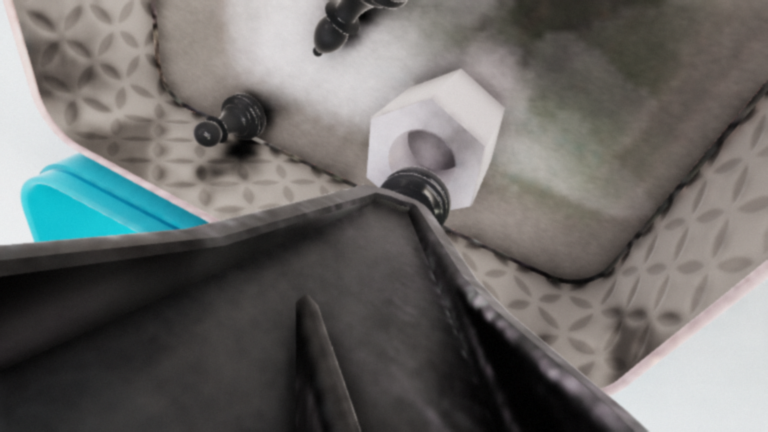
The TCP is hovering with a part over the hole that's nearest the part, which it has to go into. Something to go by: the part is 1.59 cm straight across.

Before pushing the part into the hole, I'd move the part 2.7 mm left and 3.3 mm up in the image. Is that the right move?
Yes. It's already straight, so go ahead.
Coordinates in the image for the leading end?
(416, 198)
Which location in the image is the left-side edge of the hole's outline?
(388, 157)
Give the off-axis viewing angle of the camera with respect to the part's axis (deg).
33.8
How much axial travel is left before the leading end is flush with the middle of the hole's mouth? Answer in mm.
11.1 mm
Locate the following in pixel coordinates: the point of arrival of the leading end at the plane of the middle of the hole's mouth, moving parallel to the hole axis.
(430, 177)
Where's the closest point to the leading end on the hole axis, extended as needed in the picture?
(405, 183)
